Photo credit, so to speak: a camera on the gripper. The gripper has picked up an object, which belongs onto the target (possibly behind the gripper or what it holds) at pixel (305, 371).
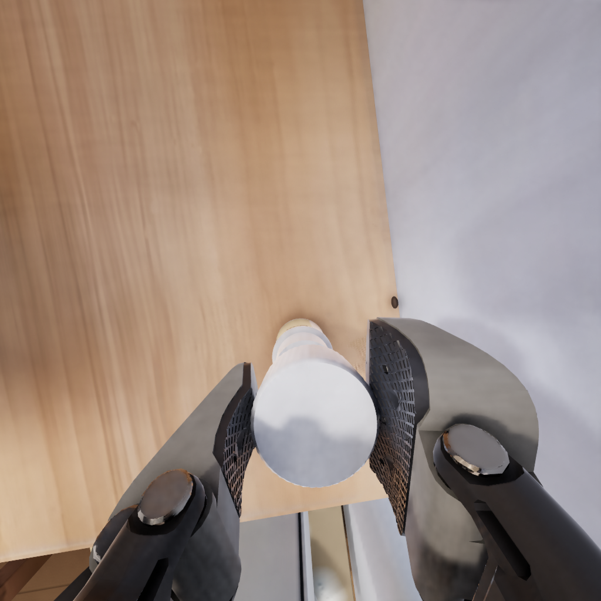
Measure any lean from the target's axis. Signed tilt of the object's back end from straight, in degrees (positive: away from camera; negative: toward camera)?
-4.4°
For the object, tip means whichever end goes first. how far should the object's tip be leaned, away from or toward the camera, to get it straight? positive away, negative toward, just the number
-4.4°
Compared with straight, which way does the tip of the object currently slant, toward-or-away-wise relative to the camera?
Away from the camera
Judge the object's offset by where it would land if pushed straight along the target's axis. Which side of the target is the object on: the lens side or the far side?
the lens side
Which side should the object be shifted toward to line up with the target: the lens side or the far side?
the far side
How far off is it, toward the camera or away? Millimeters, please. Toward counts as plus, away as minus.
+2.9 mm
